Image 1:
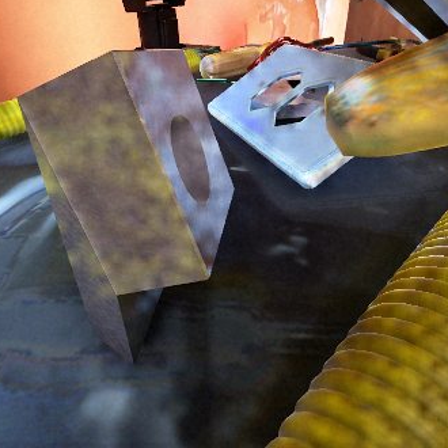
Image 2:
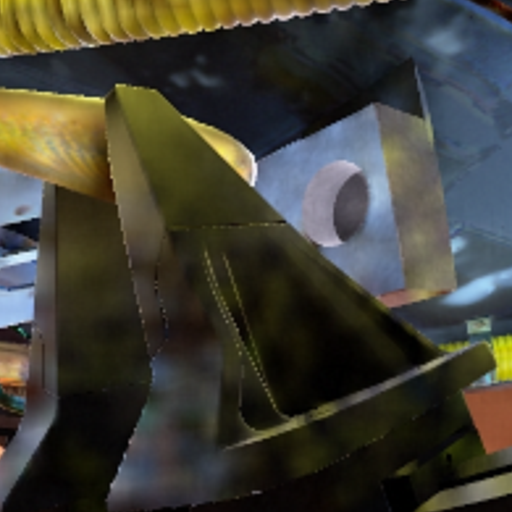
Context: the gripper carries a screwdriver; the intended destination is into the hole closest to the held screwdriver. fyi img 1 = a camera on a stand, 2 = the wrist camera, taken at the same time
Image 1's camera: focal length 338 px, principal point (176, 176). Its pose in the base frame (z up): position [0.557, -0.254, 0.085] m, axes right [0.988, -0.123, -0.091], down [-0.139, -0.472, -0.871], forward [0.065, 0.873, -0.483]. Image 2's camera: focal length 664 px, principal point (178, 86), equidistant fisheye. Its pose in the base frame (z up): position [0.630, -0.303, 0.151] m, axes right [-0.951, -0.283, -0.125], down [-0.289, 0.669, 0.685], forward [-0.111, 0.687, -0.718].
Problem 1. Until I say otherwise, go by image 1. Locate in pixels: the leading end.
(326, 128)
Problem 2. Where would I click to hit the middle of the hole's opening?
(192, 158)
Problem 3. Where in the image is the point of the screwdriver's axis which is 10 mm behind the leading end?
(379, 111)
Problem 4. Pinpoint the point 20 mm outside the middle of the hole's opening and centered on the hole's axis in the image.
(277, 130)
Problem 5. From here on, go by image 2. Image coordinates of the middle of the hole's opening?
(334, 203)
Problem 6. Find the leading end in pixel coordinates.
(241, 177)
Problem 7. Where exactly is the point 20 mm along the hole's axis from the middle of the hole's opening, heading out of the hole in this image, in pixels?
(277, 193)
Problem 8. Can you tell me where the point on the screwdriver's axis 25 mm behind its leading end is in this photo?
(149, 159)
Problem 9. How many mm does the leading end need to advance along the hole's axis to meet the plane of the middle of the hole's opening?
29 mm
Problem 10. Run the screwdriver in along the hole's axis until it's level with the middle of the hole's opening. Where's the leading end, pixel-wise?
(327, 193)
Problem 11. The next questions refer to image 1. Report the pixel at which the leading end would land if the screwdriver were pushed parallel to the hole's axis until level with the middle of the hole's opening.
(198, 167)
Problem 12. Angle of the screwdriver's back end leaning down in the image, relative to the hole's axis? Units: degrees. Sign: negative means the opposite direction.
-1
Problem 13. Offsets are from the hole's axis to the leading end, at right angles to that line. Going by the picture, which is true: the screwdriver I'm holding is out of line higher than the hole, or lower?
lower
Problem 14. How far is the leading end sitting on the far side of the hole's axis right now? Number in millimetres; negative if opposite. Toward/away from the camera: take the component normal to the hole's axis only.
2
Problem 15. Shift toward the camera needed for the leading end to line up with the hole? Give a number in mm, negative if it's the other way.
2
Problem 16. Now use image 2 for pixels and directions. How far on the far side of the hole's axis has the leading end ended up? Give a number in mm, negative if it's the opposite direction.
3
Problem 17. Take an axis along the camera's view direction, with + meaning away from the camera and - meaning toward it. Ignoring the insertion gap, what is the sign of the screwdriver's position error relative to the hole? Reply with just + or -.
+
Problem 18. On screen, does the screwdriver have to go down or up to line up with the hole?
Down
